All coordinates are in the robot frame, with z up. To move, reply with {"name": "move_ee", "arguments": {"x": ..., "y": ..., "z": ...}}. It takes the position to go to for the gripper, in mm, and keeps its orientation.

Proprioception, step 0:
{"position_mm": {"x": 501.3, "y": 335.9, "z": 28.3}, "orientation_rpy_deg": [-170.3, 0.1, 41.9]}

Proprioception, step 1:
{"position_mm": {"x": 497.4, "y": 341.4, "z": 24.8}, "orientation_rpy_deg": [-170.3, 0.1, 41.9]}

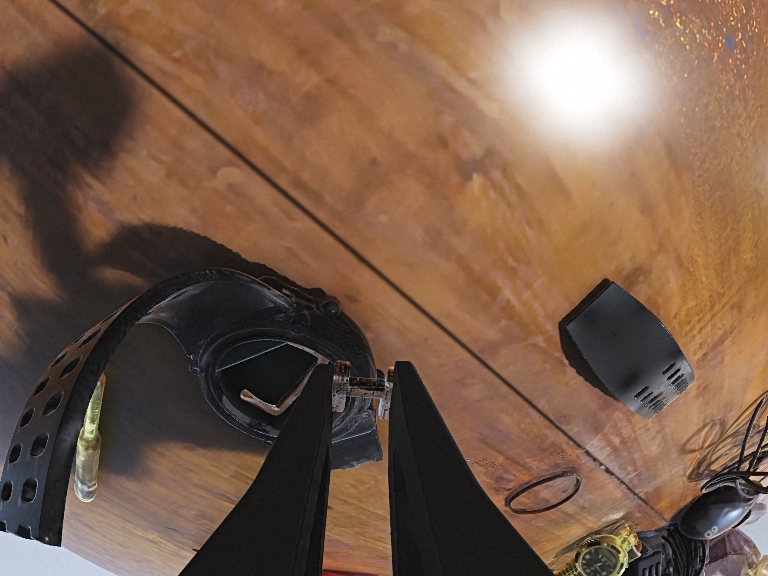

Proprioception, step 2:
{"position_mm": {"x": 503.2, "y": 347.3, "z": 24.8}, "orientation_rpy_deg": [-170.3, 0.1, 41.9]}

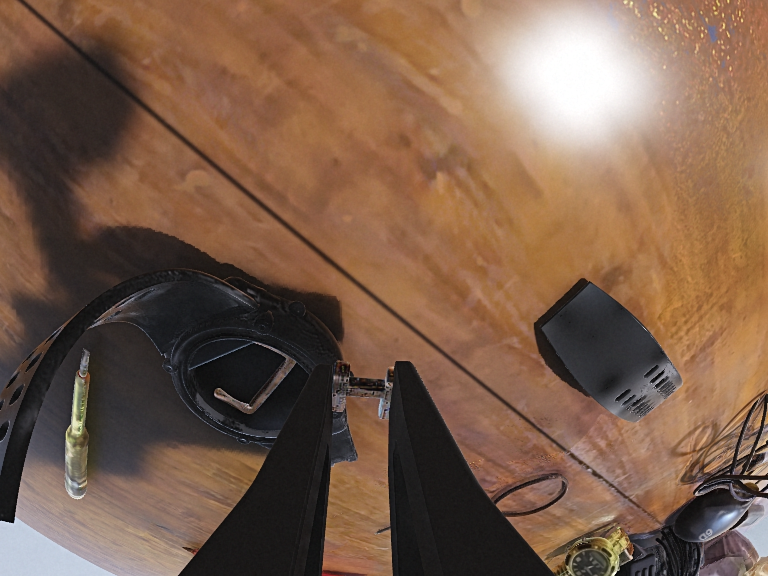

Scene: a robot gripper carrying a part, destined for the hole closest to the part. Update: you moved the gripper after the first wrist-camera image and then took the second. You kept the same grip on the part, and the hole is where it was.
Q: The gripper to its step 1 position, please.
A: {"name": "move_ee", "arguments": {"x": 497.4, "y": 341.4, "z": 24.8}}

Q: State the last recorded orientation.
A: [-170.3, 0.1, 41.9]
